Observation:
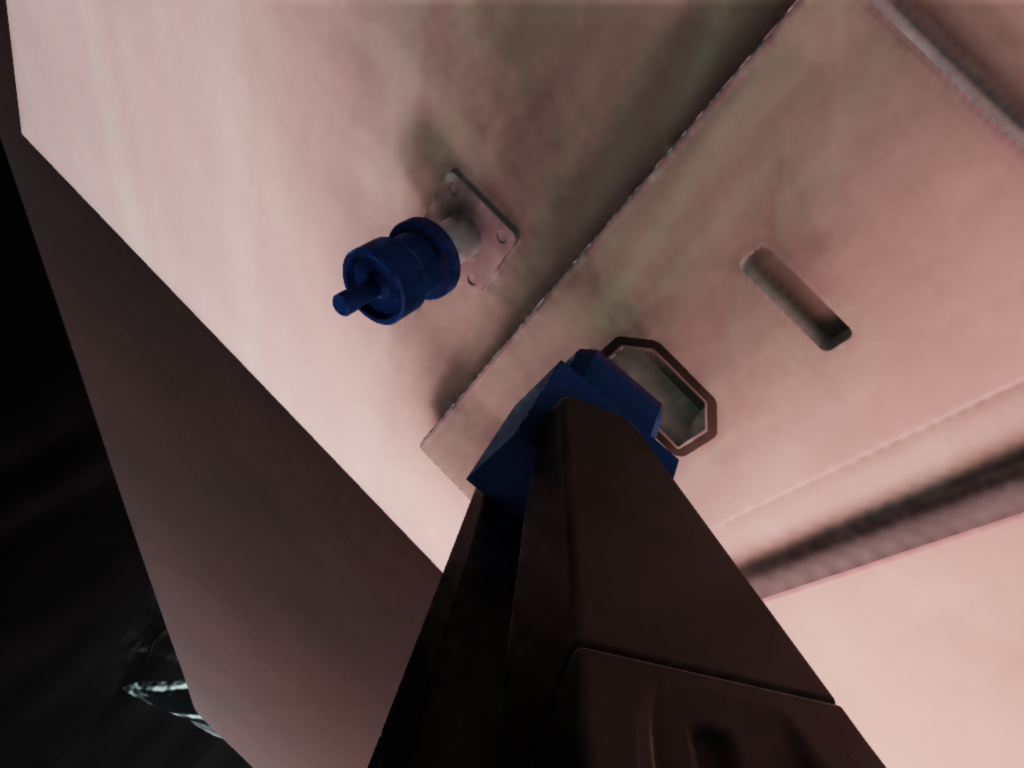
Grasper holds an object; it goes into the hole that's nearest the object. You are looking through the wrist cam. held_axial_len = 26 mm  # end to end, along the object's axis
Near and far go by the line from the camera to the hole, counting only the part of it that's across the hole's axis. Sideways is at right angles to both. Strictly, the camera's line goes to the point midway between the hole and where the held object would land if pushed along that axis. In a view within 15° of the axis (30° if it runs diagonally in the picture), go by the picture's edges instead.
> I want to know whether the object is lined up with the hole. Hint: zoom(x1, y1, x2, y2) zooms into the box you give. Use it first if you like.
zoom(490, 240, 740, 490)
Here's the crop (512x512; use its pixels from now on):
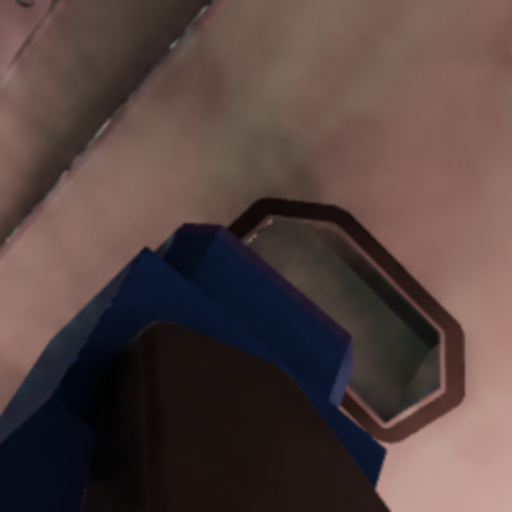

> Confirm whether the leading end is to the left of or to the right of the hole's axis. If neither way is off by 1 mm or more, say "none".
left

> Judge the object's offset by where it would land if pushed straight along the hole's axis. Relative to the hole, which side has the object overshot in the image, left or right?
Left

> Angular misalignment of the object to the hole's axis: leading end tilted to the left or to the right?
left

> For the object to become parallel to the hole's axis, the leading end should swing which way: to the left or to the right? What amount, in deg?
right, 9 deg

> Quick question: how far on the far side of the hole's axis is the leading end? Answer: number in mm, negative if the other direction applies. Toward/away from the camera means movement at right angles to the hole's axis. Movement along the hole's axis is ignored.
-2.3

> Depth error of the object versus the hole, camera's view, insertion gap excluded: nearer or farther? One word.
nearer
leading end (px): [253, 309]
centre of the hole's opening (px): [343, 313]
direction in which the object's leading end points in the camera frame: [0.39, -0.55, 0.74]
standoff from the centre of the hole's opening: 9.1 mm
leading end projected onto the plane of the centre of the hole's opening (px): [301, 252]
